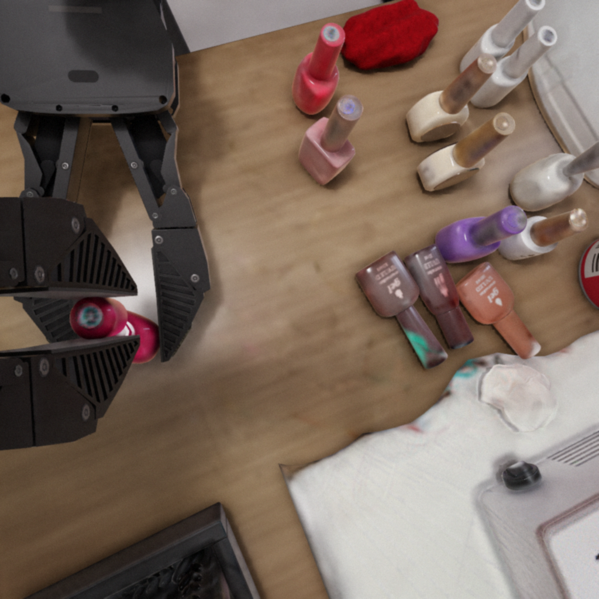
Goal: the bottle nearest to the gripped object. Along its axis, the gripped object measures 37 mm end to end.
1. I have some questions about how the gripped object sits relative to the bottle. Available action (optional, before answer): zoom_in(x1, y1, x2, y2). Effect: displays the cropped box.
zoom_in(70, 270, 170, 370)
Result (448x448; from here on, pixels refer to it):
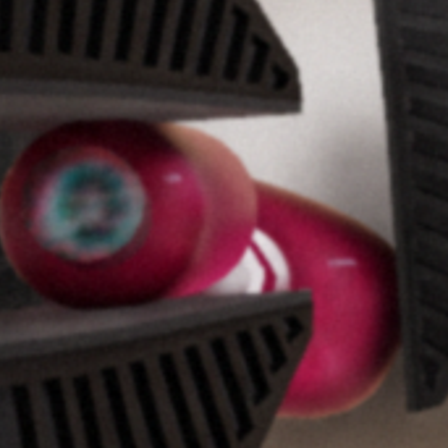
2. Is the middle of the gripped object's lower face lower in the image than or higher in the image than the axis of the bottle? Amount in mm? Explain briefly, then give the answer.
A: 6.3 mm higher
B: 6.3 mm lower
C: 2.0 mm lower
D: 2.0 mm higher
Leading end at (167, 210), bottle at (204, 282)
Gap along the axis ≈ 31.1 mm
Pushed straight on, it lands at (225, 228)
Its miss has a component of 53.7 px up in the image
Scale that way ≈ 8.51 px/mm
Offset = 53.7 / 8.51 = 6.3 mm
=> A
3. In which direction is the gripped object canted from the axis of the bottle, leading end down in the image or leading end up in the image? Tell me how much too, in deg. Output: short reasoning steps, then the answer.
Leading end at (167, 210)
30 mm back along its center line: (108, 214)
If it were straight, that would be at (95, 188)
The difference has a component of 25.7 px down in the image
At about 11.06 px/mm, that's 25.7 / 11.06 = 2.3 mm
Its rear end leans asin(2.3 / 30) = 4° that way, so its leading end points up in the image
=> 4 degrees up
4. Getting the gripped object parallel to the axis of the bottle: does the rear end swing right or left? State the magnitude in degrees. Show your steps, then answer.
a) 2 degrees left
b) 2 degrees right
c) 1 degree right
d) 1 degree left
Leading end at (167, 210)
30 mm back along its center line: (108, 214)
If it were straight, that would be at (95, 188)
The difference has a component of 14.0 px right
At about 11.71 px/mm, that's 14.0 / 11.71 = 1.2 mm
Its rear end leans asin(1.2 / 30) = 2° that way, so its leading end points left
=> a
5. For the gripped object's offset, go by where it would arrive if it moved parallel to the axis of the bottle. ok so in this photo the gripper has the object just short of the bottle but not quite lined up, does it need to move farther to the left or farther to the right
farther to the left
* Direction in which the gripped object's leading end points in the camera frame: [-0.21, 0.03, 0.98]
